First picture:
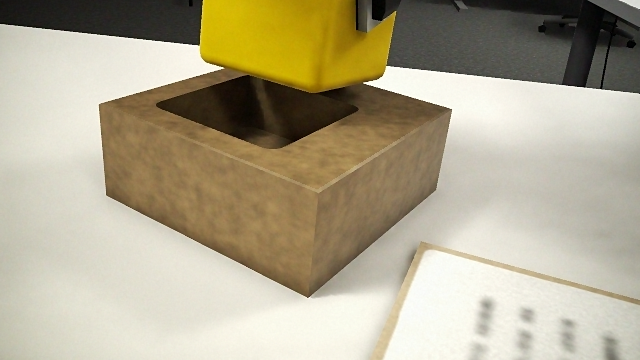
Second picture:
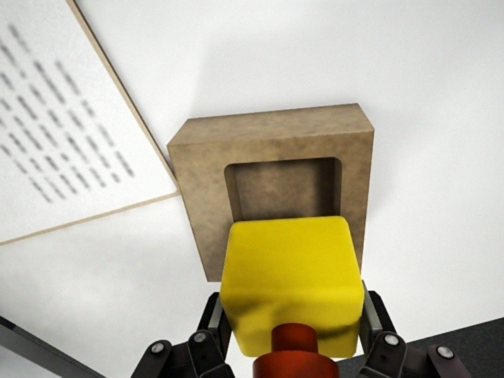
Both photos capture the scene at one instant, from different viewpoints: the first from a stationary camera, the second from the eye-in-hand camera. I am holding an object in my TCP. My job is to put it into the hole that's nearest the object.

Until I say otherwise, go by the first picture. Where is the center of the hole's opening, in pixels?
(260, 106)
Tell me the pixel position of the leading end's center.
(294, 72)
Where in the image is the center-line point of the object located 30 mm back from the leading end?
(302, 10)
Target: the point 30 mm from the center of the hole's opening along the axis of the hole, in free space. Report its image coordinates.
(263, 43)
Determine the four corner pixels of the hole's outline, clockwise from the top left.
(149, 104), (251, 73), (363, 108), (273, 151)
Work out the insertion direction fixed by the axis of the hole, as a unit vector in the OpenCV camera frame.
[-0.09, 0.89, 0.46]
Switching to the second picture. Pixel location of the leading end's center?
(290, 251)
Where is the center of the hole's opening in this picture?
(284, 208)
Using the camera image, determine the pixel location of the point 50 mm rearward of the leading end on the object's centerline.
(293, 324)
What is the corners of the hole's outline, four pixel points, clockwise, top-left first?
(222, 164), (342, 156), (339, 247), (239, 249)
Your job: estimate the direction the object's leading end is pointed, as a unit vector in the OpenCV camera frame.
[0.07, -0.63, 0.77]
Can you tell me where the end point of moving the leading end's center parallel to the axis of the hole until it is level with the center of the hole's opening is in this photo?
(290, 241)
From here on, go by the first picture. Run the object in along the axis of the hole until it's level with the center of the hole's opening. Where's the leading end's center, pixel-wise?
(292, 91)
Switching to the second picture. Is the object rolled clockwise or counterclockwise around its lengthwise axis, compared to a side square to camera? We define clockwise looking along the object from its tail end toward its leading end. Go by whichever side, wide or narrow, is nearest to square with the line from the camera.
Counterclockwise
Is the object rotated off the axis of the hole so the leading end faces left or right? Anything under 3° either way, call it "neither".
neither
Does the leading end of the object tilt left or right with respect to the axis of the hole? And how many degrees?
Left, 1°
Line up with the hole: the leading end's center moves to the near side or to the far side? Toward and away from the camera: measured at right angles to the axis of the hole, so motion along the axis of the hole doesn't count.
Near side
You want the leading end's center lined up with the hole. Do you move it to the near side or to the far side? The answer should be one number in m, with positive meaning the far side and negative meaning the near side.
-0.0282
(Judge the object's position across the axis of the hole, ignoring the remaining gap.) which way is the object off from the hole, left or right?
right
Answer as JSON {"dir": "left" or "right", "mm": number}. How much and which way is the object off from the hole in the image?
{"dir": "right", "mm": 4.0}
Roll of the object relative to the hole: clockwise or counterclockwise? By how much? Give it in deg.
Counterclockwise, 1°
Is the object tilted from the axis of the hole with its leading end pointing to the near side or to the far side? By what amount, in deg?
Near side, 7°
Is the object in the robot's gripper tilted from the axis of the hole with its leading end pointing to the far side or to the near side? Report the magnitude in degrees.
Near side, 7°
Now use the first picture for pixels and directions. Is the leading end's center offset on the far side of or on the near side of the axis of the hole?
Far side
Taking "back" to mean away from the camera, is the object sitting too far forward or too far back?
too far back
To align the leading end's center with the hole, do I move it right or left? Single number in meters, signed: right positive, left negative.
-0.0151
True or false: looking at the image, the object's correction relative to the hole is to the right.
False
